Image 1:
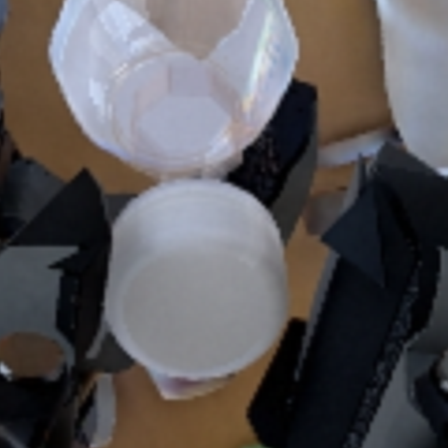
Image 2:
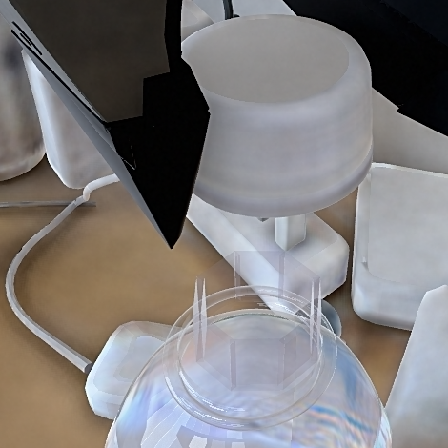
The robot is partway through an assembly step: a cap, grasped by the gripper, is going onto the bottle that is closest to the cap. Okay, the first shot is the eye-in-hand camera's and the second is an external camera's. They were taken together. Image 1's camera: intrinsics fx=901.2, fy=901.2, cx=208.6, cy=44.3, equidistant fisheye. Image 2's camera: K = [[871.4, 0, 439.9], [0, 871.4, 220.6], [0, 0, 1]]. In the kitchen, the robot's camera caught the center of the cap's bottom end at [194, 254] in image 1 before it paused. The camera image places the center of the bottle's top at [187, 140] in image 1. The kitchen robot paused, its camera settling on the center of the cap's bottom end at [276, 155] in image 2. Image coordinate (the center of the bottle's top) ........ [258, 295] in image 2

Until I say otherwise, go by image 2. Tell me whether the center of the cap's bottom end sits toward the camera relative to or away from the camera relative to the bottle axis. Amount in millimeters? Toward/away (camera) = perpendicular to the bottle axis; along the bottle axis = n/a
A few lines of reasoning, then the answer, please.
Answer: Image 2: leading end at [276, 155], bottle at [258, 295]
Image 1: leading end at [194, 254], bottle at [187, 140]
Let g be the gap along the axis, d the offset away from image 2's camera, and s the offset to the right in image 2
s ≈ 2.6 mm
In image 2 it looks 21.6 mm out along the axis: 0.65 g + 0.76 d - 0.01 s = 21.6
In image 1 it looks 19.6 mm out along the axis: 0.48 g - 0.56 d + 0.68 s = 19.6
Solving: g = 35.2 mm, d = -1.7 mm
=> toward, 1.7 mm

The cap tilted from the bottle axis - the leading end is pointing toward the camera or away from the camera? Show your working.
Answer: If it were straight, the cap would be seen about 50° from end-on
It's seen about 53° from end-on
Its back end leans 53 - 50 = 3° away from the camera, so its leading end points toward the camera
=> toward
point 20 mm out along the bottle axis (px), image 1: [190, 192]
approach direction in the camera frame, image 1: [-0.04, -0.38, 0.92]
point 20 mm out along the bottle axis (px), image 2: [259, 217]
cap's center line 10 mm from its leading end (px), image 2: [272, 101]
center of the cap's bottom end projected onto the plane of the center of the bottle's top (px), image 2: [273, 302]
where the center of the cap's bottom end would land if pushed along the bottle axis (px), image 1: [189, 154]

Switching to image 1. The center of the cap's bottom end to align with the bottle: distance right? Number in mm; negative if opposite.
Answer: -0.3

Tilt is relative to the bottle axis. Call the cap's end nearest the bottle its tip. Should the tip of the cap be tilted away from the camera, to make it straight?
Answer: No
